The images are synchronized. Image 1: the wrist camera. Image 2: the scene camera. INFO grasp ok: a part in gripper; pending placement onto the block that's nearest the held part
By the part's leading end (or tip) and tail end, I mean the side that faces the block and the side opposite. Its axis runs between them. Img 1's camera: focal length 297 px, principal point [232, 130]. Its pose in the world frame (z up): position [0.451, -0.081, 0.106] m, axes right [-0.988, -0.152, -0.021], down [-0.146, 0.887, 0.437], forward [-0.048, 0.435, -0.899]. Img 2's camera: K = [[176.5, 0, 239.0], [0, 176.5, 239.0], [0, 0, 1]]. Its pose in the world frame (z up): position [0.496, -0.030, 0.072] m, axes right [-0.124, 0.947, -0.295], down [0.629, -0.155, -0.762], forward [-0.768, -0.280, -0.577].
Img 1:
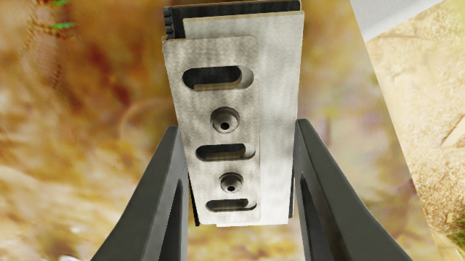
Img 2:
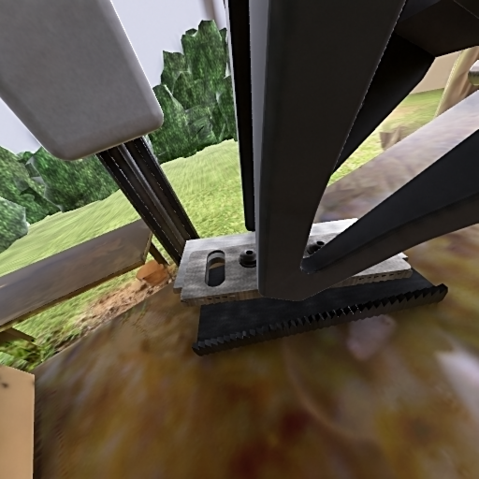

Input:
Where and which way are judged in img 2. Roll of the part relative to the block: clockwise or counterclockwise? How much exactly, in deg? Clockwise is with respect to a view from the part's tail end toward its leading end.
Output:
1 degree clockwise

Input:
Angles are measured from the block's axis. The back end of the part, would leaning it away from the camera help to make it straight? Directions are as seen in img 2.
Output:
No

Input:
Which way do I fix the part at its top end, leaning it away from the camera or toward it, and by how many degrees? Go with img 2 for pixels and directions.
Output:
Toward the camera, 2°

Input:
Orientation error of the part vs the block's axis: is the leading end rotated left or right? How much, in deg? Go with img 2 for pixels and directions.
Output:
11 degrees left
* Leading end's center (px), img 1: [239, 143]
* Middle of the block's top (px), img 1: [239, 130]
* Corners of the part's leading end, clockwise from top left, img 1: [159, 19], [302, 9], [287, 218], [201, 221]
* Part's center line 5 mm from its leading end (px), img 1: [239, 153]
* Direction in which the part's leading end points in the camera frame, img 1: [0.00, -0.60, 0.80]
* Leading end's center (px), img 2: [281, 257]
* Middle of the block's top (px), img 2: [291, 278]
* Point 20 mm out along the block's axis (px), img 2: [284, 245]
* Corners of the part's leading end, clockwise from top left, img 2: [187, 245], [355, 223], [421, 276], [170, 310]
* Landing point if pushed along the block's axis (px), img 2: [286, 279]
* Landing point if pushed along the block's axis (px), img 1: [239, 125]

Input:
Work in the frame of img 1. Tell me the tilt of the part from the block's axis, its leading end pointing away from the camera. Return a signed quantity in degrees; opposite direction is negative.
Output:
-11
